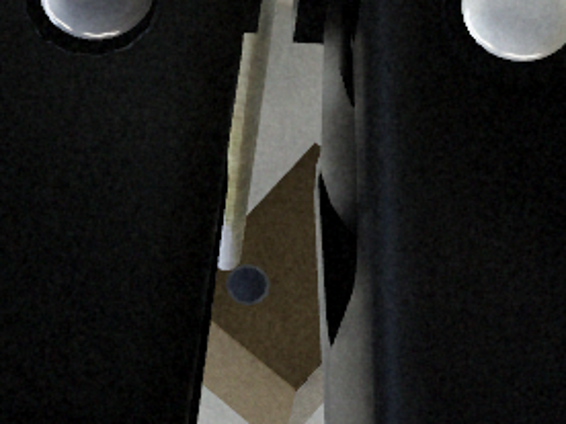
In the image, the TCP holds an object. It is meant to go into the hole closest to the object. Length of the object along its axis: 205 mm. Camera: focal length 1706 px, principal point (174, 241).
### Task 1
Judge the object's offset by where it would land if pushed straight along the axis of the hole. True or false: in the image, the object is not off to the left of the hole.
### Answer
False
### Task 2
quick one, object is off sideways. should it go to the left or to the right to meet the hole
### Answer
to the right
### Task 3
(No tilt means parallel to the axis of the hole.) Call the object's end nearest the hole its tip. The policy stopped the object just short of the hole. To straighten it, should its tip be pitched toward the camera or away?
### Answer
Its tip should be pitched toward the camera.
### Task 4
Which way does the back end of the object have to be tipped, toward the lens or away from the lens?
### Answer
Away from the lens
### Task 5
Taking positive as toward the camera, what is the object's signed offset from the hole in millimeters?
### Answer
+3.5 mm
